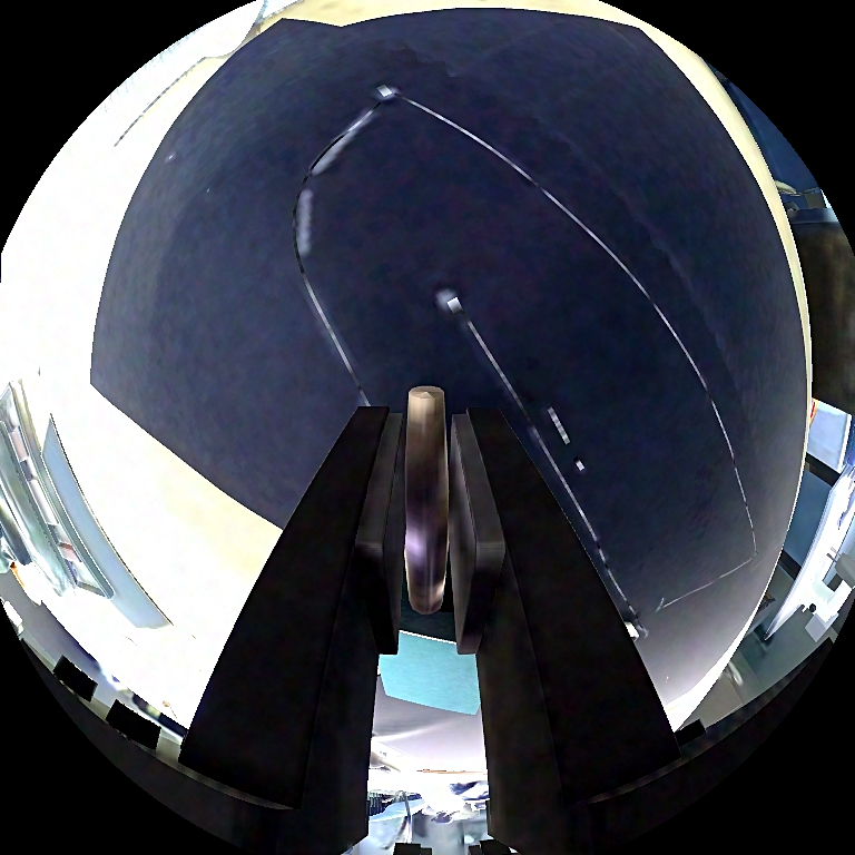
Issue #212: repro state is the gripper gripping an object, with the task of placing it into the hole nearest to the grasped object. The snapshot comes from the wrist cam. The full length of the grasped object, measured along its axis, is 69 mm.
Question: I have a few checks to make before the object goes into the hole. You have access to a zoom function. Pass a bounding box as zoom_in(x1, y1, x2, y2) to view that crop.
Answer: zoom_in(350, 480, 520, 650)
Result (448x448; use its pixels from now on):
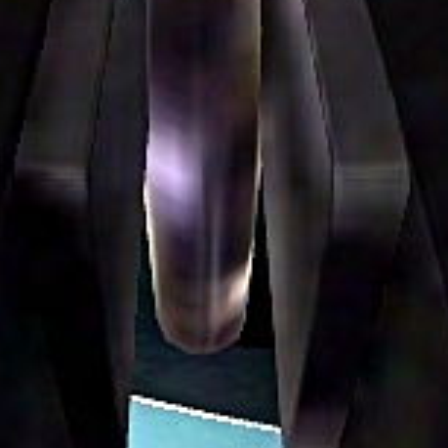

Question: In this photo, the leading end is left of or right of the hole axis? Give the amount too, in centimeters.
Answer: left, 0.7 cm

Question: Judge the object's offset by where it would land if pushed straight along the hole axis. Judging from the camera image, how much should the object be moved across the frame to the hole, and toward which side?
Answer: 7 mm toward the right

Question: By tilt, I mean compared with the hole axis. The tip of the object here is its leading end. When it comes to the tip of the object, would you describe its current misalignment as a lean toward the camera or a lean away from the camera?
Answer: Away

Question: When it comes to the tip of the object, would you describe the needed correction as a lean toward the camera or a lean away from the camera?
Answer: Toward

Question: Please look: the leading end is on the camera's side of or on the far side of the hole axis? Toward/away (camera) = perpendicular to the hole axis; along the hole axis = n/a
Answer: camera's side
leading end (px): (201, 317)
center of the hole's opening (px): (255, 308)
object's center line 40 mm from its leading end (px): (201, 83)
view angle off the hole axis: 39°
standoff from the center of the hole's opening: 0.1 cm
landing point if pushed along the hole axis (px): (201, 323)
